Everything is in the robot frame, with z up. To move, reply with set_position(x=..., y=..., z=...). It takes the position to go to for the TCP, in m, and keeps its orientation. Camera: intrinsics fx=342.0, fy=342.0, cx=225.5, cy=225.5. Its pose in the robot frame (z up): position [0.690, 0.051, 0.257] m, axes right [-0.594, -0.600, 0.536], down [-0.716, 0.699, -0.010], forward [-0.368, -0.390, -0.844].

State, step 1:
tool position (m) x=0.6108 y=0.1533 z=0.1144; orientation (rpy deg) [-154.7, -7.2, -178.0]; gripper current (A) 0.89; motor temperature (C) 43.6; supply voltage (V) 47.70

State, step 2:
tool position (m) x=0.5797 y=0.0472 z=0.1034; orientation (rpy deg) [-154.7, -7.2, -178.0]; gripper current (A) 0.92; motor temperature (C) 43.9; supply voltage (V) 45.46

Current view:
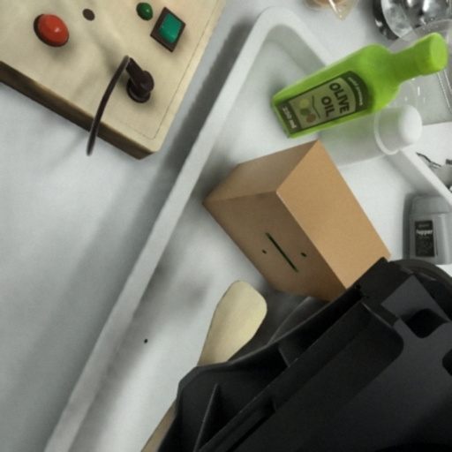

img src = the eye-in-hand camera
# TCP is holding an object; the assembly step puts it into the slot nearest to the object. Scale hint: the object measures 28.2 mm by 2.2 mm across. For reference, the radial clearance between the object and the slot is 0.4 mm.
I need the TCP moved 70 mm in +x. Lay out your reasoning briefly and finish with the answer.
Now at x=0.5797 y=0.0472 z=0.1034
Move by x=0.0700 y=0.0000 z=0.0000
x: 0.5797 + 0.0700 = 0.6497
y: 0.0472 + 0.0000 = 0.0472
z: 0.1034 + 0.0000 = 0.1034
=> set_position(x=0.6497, y=0.0472, z=0.1034)
